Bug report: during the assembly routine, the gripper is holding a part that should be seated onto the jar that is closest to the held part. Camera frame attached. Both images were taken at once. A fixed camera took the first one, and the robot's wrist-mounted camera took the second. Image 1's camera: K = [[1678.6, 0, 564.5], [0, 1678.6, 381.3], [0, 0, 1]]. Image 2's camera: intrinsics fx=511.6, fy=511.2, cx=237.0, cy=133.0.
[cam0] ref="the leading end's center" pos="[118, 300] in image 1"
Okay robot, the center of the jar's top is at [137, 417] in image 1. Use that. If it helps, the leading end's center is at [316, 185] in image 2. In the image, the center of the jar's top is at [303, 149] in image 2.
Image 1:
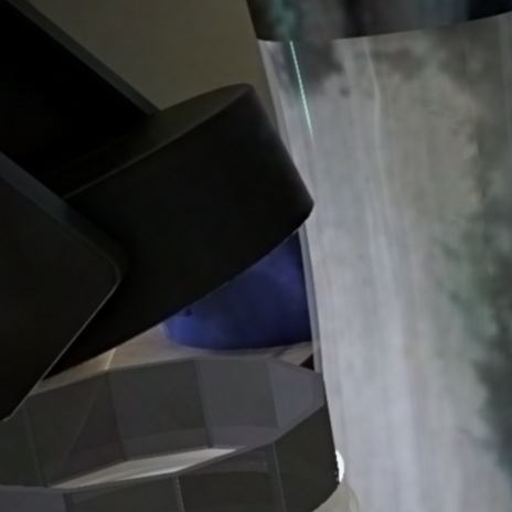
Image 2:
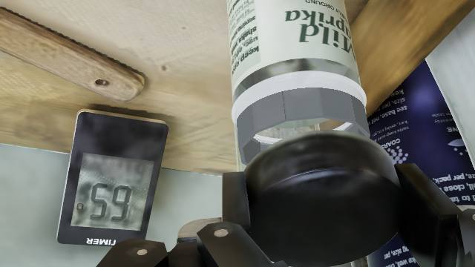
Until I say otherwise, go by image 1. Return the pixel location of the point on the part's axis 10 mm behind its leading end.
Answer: [75, 225]
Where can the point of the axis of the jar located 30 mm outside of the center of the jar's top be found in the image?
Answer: [86, 168]
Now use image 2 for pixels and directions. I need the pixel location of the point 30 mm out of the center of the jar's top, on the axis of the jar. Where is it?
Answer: [315, 233]
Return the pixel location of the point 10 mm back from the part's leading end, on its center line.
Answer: [321, 209]
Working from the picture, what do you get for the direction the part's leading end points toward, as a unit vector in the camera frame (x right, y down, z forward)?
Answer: [-0.05, -0.68, 0.73]
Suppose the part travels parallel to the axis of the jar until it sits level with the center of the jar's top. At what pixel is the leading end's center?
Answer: [310, 149]
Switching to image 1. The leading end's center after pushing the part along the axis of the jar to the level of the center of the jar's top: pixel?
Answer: [140, 410]
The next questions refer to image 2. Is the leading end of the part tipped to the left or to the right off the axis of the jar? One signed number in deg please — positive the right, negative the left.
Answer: -3
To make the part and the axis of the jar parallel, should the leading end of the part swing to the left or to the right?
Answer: right
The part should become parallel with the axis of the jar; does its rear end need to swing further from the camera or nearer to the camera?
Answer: further
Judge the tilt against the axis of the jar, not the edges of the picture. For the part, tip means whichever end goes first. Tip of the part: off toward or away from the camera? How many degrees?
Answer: Away, 18°
